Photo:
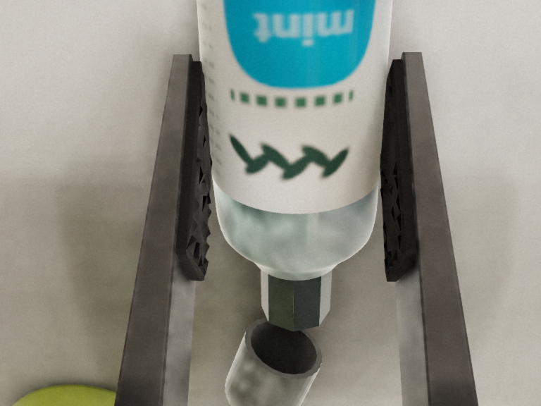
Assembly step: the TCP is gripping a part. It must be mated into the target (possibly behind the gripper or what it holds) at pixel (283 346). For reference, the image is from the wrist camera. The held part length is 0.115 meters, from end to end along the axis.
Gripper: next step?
Swing the part's tail end 18° right and 6° farther from the camera, pivoting on its leading end. Shift the part 0.16 cm right. Then slide it straight in.
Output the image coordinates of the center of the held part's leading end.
[295, 308]
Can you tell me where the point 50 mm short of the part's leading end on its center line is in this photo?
[295, 150]
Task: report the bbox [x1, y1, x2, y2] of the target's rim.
[251, 321, 316, 374]
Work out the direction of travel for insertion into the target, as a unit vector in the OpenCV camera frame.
[-0.31, 0.82, 0.48]
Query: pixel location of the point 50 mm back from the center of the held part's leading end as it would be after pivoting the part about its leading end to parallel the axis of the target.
[363, 159]
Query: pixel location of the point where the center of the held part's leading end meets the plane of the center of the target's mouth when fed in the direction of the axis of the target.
[279, 344]
